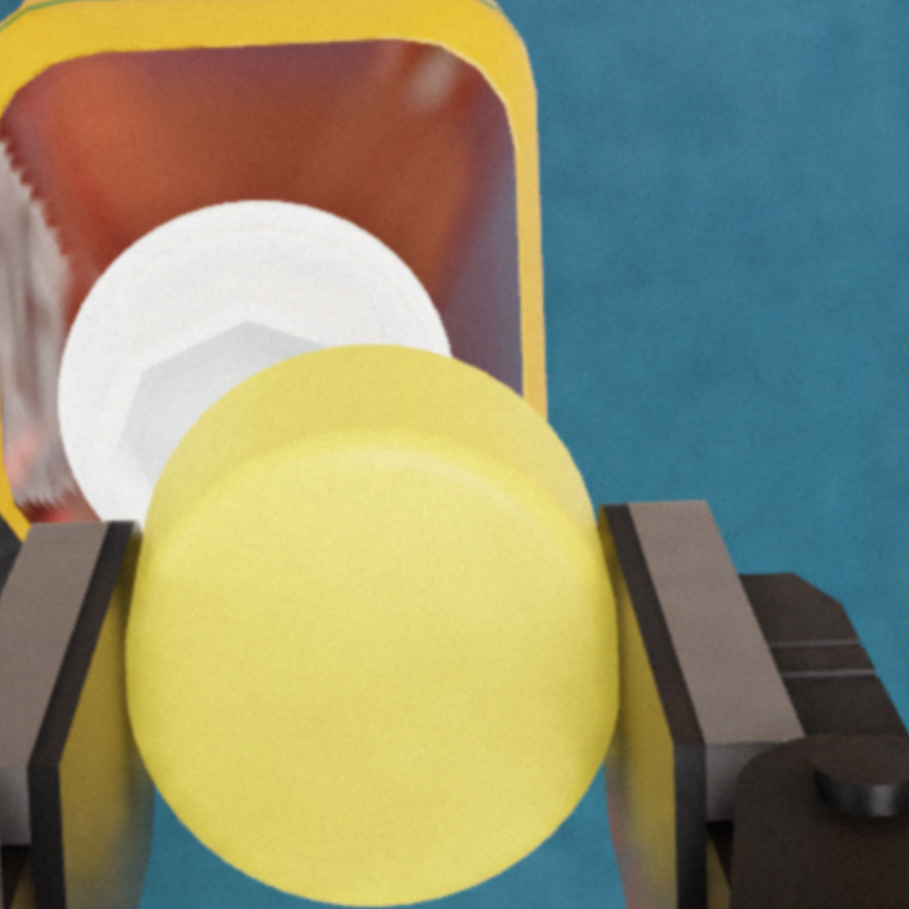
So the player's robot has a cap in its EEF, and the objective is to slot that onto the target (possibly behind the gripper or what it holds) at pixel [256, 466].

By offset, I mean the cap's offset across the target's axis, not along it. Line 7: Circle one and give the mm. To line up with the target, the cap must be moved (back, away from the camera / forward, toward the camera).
Forward, toward the camera, 0.6 mm
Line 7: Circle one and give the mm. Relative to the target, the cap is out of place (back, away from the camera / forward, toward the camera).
Back, away from the camera, 0.6 mm
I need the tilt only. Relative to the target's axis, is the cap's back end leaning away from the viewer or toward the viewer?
away
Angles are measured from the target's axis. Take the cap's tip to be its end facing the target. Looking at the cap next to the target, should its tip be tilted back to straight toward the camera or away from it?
Its tip should be tilted back away from the camera.
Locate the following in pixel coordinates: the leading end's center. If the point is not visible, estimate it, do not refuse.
[369, 564]
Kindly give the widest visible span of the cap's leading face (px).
459 px
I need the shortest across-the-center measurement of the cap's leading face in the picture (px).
436 px
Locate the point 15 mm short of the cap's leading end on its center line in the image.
[373, 662]
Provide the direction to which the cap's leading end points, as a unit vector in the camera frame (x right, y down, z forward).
[-0.02, -0.13, 0.99]
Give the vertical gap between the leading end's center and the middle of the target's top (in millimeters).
19.3 mm
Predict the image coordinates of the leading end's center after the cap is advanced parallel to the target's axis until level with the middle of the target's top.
[360, 469]
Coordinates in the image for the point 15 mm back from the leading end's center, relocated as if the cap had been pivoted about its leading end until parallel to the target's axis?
[379, 656]
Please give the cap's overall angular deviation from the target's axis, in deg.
2°
